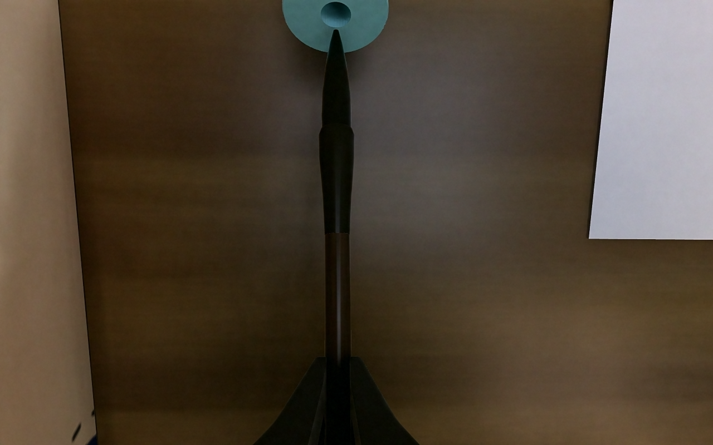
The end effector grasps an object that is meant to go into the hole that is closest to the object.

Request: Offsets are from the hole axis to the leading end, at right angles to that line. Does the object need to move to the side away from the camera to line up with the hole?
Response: No

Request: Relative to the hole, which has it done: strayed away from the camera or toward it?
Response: away

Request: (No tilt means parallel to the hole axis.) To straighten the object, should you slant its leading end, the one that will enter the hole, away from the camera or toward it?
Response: away

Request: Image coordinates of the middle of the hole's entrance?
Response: (335, 15)

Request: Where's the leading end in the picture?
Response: (335, 29)

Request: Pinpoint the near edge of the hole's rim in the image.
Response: (335, 1)

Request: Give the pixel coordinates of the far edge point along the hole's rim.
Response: (336, 27)

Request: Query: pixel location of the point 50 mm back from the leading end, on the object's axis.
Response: (336, 164)

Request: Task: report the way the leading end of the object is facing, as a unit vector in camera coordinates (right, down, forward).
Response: [-0.02, -0.98, 0.19]

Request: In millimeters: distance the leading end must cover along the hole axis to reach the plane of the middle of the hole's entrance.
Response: 1.8 mm

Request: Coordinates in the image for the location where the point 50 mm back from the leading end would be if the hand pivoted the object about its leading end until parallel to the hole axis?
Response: (337, 159)

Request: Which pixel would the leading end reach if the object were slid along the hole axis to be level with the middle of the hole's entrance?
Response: (335, 25)

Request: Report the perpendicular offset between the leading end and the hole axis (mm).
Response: 4.4 mm
